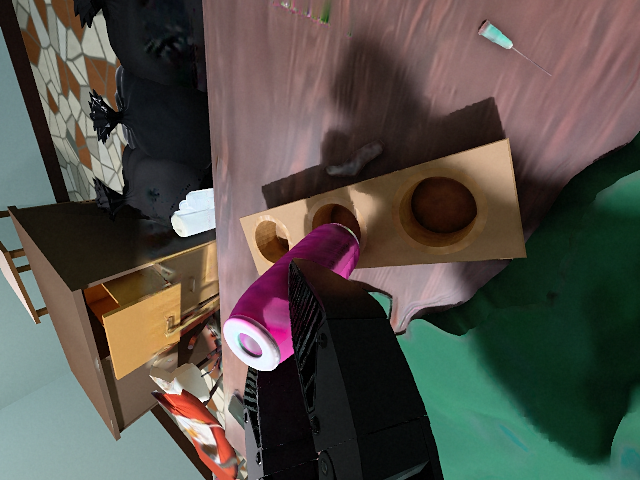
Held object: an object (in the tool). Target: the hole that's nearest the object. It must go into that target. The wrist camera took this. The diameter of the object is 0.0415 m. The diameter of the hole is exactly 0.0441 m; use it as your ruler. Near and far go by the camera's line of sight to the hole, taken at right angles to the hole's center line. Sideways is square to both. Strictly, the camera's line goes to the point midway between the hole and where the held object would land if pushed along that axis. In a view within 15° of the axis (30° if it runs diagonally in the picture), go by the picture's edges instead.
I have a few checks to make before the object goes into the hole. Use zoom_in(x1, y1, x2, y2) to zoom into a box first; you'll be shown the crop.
zoom_in(140, 120, 400, 380)
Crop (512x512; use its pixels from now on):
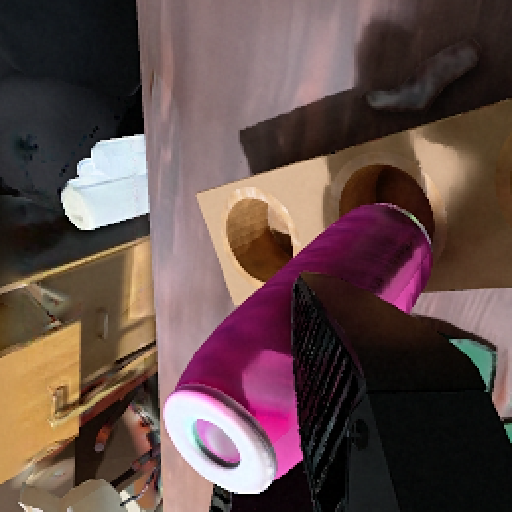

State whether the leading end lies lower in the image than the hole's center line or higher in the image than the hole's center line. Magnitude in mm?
Lower, 10 mm

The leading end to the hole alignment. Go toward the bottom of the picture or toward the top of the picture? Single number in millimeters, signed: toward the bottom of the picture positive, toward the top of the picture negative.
-10

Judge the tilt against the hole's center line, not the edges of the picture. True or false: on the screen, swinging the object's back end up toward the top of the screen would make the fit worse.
False

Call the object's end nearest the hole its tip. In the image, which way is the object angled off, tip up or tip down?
Tip up

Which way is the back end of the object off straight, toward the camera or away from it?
Toward the camera, by 2°.

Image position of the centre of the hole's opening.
(384, 218)

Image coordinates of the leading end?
(387, 246)

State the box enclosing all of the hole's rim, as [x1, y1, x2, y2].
[339, 164, 434, 270]

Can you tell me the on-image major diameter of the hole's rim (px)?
110 px

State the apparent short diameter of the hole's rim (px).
91 px

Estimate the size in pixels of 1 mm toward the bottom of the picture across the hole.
2.5

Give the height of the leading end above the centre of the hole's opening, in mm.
7 mm

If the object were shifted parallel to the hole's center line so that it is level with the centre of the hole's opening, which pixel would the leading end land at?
(396, 241)

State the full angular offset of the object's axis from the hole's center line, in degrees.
9 deg
